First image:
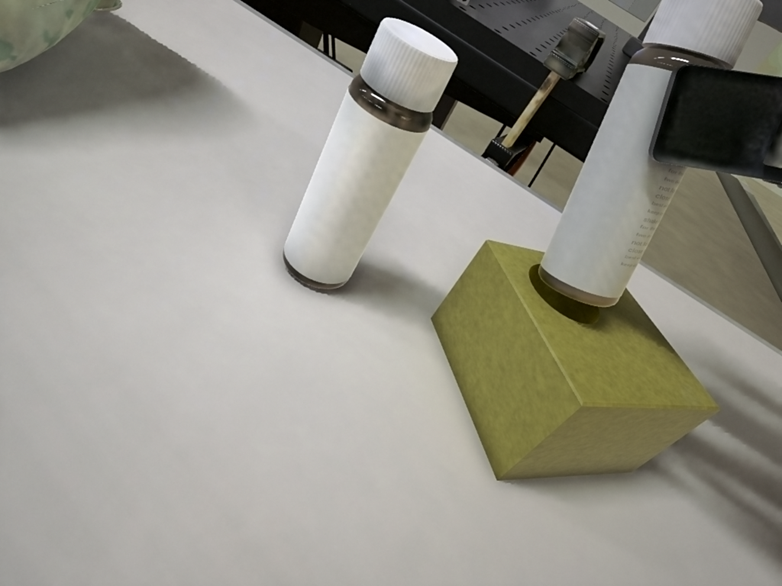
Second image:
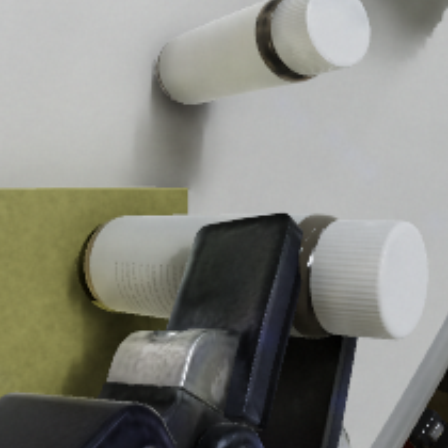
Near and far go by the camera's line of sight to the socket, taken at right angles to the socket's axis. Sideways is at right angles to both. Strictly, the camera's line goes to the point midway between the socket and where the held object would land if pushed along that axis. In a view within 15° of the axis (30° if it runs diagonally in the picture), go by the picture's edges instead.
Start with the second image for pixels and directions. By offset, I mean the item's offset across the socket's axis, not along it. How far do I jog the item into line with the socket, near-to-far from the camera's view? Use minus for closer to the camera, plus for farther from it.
+3.1 mm
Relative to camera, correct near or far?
Far
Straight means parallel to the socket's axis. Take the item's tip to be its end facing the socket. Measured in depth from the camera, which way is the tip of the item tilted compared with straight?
Toward the camera
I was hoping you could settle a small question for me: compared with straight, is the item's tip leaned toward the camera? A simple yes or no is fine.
Yes
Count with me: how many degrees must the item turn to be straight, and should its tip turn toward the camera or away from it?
15.8 degrees, away from the camera.
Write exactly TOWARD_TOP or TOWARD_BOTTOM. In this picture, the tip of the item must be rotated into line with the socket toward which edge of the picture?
TOWARD_TOP
